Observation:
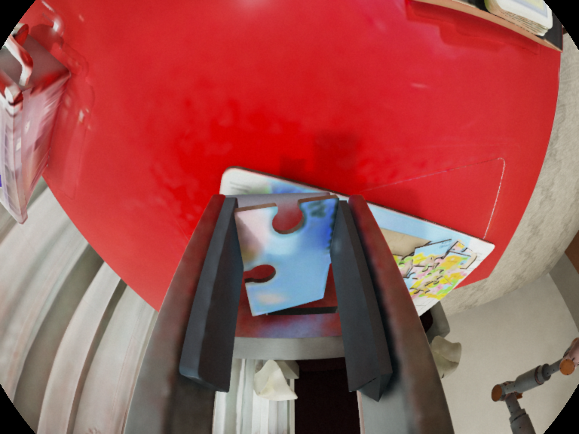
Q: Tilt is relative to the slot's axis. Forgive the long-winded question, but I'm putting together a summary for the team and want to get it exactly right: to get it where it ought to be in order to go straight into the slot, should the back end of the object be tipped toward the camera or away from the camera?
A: Toward

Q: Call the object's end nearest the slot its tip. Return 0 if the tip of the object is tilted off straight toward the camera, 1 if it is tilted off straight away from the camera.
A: 0

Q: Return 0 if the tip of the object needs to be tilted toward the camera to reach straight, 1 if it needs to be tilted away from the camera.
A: 1

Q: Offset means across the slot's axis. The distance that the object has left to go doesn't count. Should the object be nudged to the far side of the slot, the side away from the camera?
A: Yes

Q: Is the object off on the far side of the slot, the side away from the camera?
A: No

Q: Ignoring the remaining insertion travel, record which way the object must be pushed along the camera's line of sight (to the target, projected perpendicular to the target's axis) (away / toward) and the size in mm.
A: Away, 2 mm

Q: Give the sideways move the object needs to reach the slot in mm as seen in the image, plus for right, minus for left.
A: +6 mm

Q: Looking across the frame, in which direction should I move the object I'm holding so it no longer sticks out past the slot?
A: To the right.

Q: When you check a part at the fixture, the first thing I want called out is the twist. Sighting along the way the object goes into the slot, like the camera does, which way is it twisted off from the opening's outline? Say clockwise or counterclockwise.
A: counterclockwise

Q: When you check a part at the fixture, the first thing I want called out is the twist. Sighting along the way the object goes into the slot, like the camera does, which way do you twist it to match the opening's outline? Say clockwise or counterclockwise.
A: clockwise

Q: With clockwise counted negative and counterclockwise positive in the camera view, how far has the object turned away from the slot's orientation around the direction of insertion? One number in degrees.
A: +16°

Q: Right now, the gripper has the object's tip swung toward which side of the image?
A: Left
